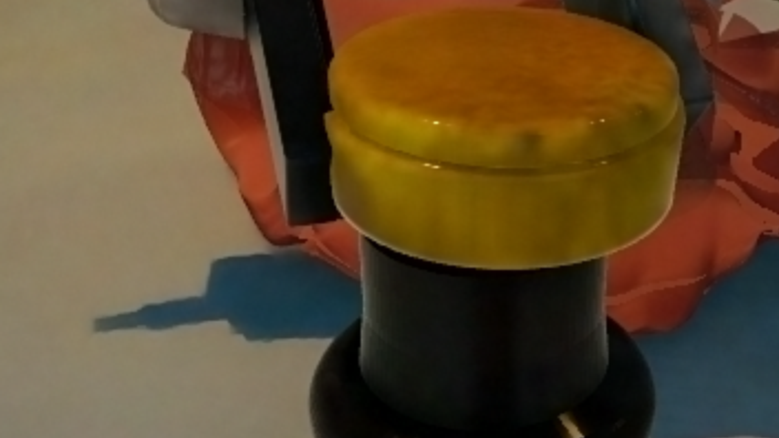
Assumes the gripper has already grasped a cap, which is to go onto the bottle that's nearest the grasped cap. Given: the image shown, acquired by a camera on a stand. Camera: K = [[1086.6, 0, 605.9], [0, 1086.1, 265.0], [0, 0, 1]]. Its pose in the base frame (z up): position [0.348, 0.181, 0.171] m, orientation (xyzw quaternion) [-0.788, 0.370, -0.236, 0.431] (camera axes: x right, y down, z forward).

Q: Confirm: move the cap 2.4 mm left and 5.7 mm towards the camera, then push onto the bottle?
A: Not yet. That move goes the wrong way. Shift the cap 2.4 mm left and 5.7 mm away from the camera. Then slide it straight on.
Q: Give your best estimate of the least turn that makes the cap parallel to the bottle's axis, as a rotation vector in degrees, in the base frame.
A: [0, 0, 0]
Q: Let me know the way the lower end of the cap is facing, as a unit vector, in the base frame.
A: [0.00, 0.01, -1.00]
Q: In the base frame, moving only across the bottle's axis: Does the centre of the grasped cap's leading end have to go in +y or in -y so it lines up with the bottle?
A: +y
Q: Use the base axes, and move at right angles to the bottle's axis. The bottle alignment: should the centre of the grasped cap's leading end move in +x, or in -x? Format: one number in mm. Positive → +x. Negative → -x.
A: 2.5
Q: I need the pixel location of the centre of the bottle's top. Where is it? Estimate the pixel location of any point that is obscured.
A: (485, 211)
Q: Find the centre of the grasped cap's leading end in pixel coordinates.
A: (505, 180)
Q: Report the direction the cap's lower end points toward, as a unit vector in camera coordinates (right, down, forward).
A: [-0.06, 0.85, 0.52]
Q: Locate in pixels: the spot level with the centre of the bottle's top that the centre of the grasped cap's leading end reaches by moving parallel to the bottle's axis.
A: (505, 234)
